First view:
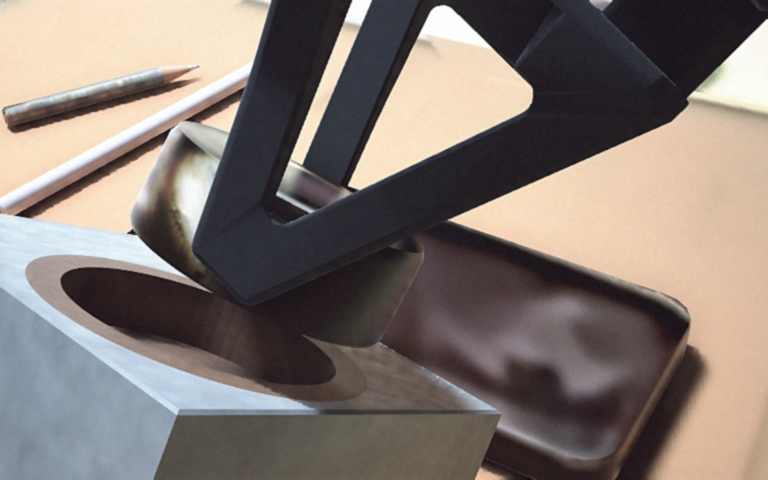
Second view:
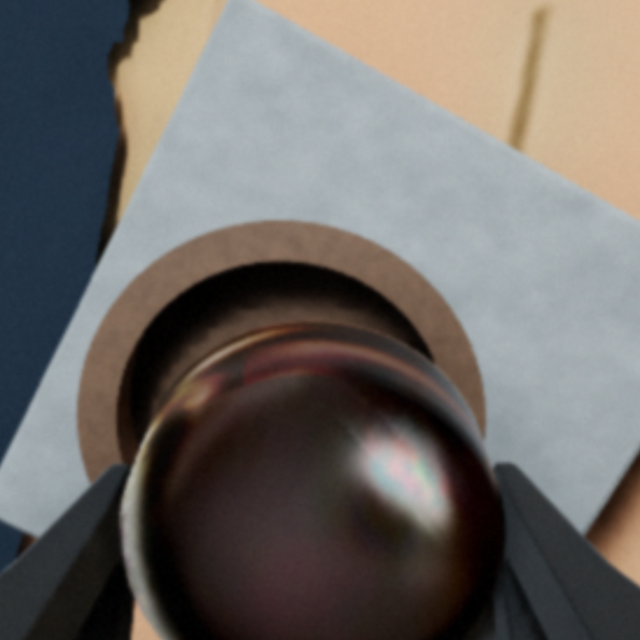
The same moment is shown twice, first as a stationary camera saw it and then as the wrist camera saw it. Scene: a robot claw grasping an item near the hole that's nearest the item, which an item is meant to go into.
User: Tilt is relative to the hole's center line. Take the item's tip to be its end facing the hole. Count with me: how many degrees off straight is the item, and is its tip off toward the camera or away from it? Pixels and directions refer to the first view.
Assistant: 2 degrees, away from the camera.
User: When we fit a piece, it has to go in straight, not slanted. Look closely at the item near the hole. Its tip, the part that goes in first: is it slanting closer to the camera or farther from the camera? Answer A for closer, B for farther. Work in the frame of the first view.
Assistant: B
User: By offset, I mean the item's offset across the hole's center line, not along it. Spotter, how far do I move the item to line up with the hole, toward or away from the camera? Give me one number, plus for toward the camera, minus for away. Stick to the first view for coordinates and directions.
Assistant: +3.8 mm
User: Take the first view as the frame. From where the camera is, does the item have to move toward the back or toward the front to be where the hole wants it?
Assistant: front
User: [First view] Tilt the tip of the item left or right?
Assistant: Right
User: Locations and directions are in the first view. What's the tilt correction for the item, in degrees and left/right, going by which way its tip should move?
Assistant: 7° right
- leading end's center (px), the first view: (256, 276)
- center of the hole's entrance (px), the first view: (201, 322)
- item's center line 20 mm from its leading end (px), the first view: (303, 185)
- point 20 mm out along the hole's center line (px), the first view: (237, 225)
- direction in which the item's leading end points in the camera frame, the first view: [-0.47, 0.87, 0.15]
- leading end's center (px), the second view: (313, 482)
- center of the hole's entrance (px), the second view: (281, 426)
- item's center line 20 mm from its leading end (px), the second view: (312, 551)
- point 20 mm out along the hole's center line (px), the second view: (277, 467)
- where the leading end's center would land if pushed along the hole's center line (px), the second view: (314, 458)
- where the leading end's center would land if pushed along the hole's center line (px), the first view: (236, 330)
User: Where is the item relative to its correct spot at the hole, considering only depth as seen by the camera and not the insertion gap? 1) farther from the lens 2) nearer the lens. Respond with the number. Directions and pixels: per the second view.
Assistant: 1
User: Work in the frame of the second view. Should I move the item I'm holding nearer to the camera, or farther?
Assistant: I should move it nearer.
